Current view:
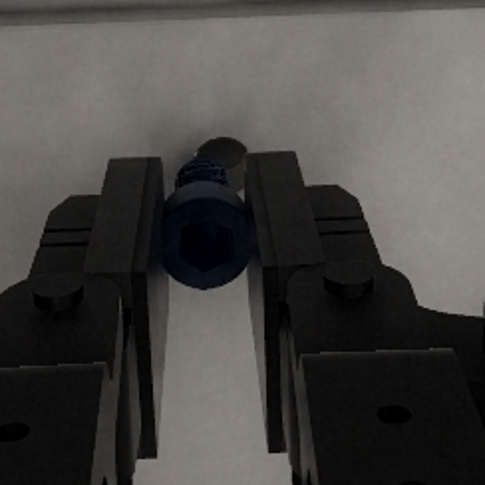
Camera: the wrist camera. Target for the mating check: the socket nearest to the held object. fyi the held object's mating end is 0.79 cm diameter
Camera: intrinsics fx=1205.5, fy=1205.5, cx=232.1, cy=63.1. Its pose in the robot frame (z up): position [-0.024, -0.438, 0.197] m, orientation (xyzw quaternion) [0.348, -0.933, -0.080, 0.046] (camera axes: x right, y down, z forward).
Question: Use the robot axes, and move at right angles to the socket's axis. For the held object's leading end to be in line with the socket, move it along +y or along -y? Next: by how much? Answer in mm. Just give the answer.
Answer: -y, 3.4 mm
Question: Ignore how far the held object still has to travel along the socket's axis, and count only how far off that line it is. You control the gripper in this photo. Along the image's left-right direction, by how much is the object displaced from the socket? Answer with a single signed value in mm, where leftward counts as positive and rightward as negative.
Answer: +3.3 mm
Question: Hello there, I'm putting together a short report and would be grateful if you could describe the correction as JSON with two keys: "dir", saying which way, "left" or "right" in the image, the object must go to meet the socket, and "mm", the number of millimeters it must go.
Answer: {"dir": "right", "mm": 3.3}
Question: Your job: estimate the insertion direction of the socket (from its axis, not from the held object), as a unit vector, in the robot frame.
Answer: [0.00, 0.00, -1.00]
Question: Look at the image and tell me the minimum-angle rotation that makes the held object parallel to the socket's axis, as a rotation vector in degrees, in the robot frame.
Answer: [0, 1, 0]
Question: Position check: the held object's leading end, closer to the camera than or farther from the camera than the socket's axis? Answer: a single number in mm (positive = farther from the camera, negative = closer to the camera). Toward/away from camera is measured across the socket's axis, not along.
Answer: +1.6
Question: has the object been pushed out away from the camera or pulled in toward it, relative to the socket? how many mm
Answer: pushed out away from the camera, 1.6 mm
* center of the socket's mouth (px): [222, 166]
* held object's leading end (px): [201, 182]
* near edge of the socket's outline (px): [221, 137]
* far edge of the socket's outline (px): [224, 195]
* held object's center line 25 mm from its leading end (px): [204, 237]
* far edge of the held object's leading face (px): [203, 208]
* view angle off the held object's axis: 16°
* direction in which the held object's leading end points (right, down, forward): [-0.04, -0.18, 0.98]
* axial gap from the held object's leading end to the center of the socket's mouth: 2.6 mm
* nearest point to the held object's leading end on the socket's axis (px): [223, 171]
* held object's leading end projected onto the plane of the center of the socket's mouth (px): [201, 178]
